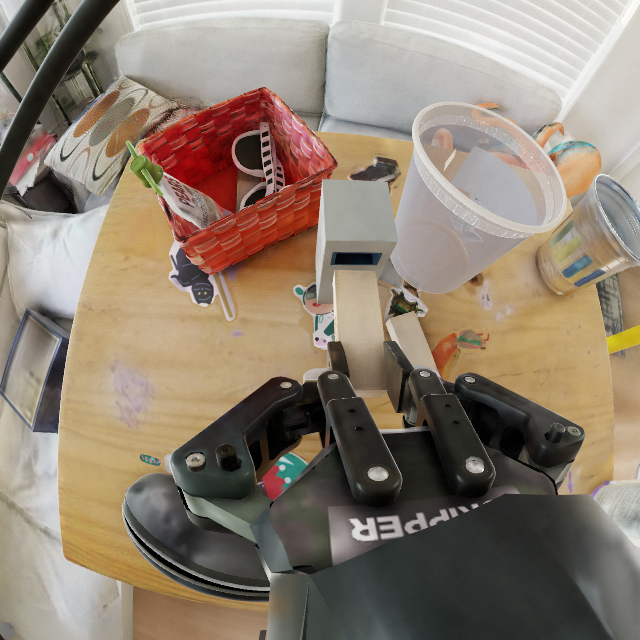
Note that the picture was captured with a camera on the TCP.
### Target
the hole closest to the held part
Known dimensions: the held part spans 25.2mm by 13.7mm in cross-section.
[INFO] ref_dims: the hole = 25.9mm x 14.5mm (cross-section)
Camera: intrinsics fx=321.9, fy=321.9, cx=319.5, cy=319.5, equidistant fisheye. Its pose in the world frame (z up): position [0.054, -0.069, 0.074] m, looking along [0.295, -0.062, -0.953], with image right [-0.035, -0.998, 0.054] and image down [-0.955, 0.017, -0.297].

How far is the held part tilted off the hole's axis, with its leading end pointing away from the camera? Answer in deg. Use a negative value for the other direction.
13
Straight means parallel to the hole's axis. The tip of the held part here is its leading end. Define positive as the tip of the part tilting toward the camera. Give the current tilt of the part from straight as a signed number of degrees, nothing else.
-13
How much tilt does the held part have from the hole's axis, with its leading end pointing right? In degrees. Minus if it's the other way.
0
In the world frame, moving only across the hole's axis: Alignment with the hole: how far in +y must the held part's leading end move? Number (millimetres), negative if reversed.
-2
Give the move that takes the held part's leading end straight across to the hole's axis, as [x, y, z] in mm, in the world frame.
[0.0, -2.2, 0.5]
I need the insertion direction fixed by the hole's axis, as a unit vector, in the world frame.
[1.00, 0.00, 0.00]
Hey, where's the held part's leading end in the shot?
(353, 276)
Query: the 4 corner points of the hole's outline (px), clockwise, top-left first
(336, 253), (378, 253), (373, 264), (334, 264)
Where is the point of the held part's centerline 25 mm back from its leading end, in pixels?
(356, 311)
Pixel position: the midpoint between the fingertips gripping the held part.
(359, 358)
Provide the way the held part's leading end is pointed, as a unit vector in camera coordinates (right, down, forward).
[-0.01, -0.87, 0.50]
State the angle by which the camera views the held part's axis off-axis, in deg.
53
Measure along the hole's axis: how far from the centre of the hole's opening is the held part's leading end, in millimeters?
12 mm
